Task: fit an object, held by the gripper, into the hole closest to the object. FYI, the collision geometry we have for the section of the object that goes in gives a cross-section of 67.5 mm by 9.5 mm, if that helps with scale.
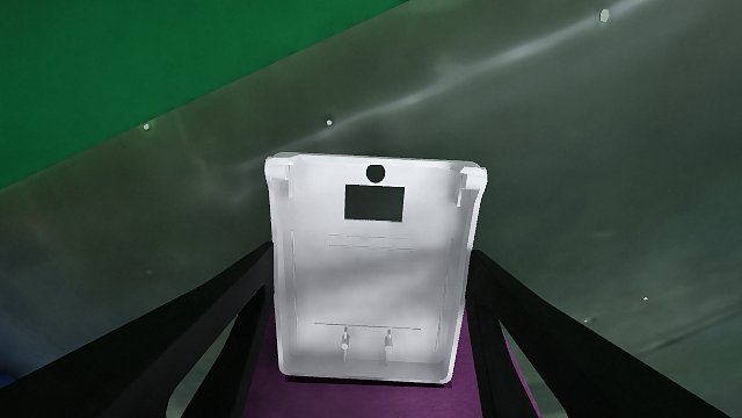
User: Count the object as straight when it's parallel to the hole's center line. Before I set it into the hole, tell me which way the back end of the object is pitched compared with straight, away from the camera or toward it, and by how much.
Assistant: Away from the camera by 4°
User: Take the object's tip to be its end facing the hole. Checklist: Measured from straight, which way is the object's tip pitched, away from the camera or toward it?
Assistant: The tip is pitched 4° toward the camera.
